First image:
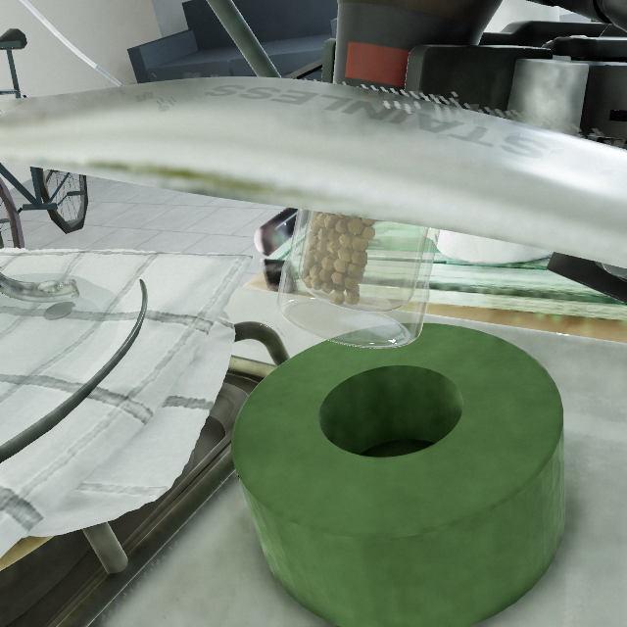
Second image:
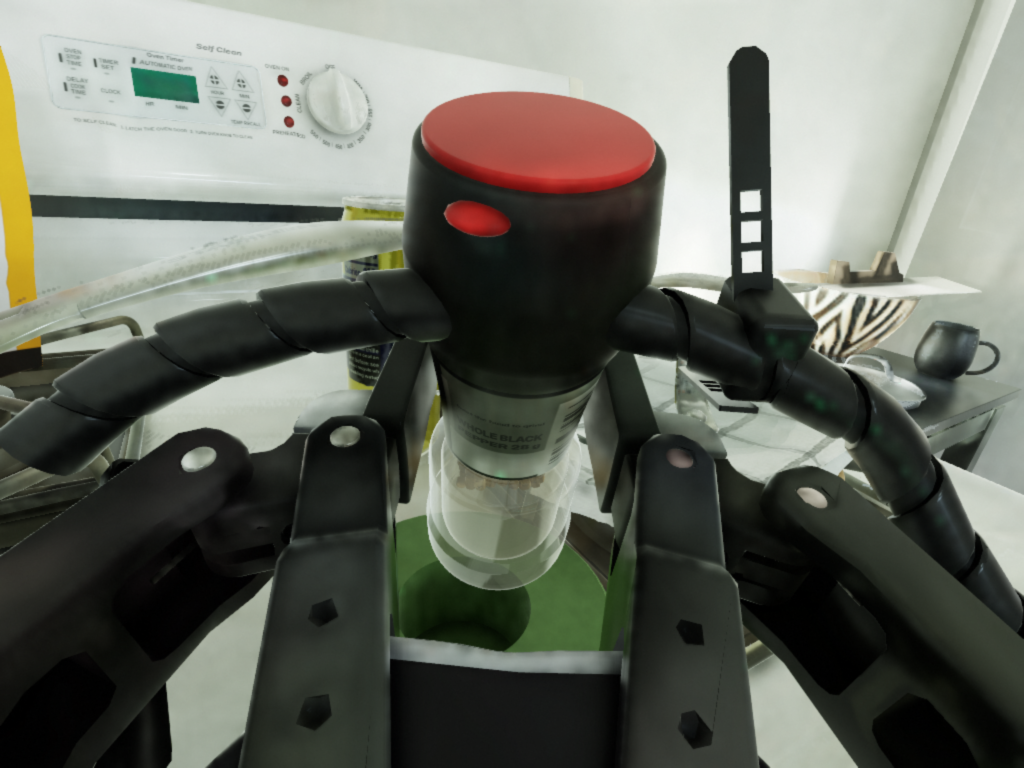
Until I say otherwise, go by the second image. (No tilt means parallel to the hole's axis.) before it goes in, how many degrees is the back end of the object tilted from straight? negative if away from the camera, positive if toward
+24.0°
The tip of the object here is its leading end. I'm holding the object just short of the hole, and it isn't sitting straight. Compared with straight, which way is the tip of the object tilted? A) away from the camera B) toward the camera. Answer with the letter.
A
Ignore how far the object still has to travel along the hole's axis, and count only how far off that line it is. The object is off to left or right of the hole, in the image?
Right
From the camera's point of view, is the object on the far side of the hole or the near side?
The far side
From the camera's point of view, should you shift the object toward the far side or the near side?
The near side
